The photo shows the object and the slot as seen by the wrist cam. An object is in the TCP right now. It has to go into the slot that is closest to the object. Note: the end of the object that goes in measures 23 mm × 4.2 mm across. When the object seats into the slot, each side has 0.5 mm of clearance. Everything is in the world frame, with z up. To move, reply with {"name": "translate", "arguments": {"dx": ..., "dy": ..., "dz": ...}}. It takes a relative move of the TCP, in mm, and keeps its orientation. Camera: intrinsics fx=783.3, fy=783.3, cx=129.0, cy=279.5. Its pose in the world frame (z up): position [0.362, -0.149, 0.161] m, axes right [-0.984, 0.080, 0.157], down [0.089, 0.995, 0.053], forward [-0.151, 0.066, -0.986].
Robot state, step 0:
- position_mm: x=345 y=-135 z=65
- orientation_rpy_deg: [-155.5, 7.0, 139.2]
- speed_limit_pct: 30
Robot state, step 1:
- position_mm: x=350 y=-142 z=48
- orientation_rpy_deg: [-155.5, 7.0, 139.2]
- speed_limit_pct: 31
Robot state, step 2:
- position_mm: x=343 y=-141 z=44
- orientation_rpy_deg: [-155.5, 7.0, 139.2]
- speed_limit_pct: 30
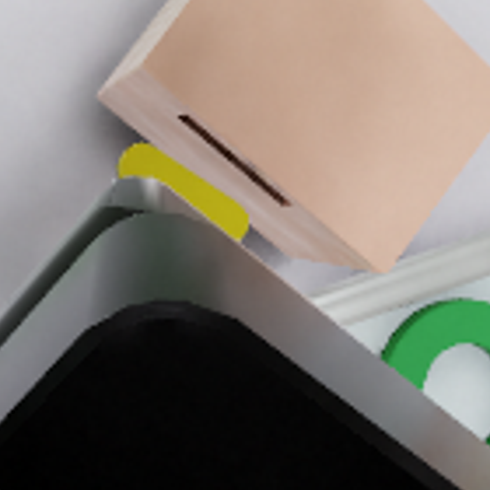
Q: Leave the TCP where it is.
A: {"name": "translate", "arguments": {"dx": 0, "dy": 0, "dz": 0}}
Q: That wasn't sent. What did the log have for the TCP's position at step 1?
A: x=350 y=-142 z=48
